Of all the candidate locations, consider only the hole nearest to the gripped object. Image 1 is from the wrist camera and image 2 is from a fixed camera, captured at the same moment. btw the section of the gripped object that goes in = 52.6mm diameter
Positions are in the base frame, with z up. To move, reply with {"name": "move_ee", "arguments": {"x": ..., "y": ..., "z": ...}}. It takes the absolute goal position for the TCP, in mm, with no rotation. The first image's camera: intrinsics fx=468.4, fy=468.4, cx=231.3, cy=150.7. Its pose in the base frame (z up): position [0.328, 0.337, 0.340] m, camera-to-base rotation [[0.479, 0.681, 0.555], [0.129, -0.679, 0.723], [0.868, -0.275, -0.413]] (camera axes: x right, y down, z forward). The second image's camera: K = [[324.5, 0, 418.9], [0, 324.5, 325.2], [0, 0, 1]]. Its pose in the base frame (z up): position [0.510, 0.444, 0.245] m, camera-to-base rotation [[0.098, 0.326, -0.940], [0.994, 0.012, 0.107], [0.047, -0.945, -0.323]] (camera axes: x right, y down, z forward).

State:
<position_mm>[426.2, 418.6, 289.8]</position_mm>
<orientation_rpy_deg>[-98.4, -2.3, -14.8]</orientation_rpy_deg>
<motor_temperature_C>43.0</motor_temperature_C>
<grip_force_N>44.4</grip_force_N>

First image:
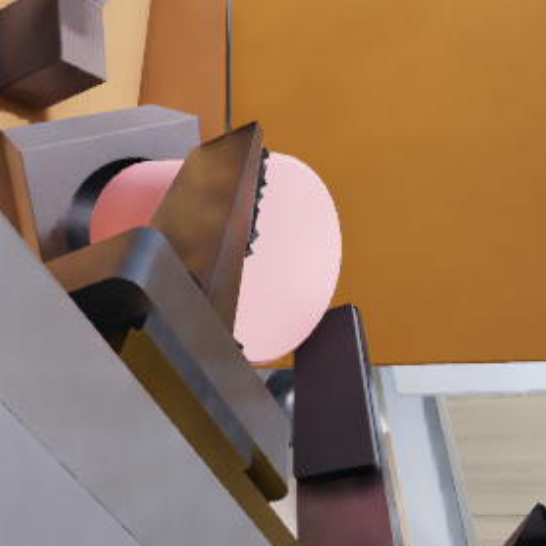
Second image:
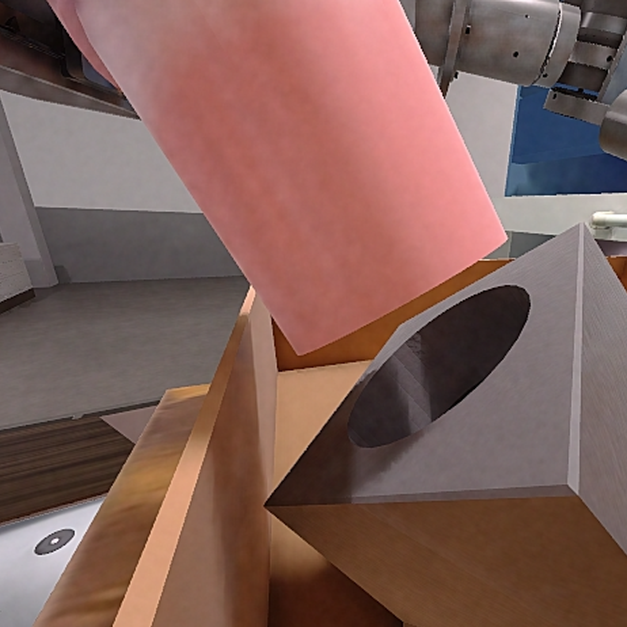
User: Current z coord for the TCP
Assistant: 289.8
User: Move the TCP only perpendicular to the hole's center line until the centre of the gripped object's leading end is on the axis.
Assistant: {"name": "move_ee", "arguments": {"x": 425.4, "y": 415.6, "z": 287.1}}
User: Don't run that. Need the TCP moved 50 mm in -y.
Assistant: {"name": "move_ee", "arguments": {"x": 426.2, "y": 368.6, "z": 289.8}}
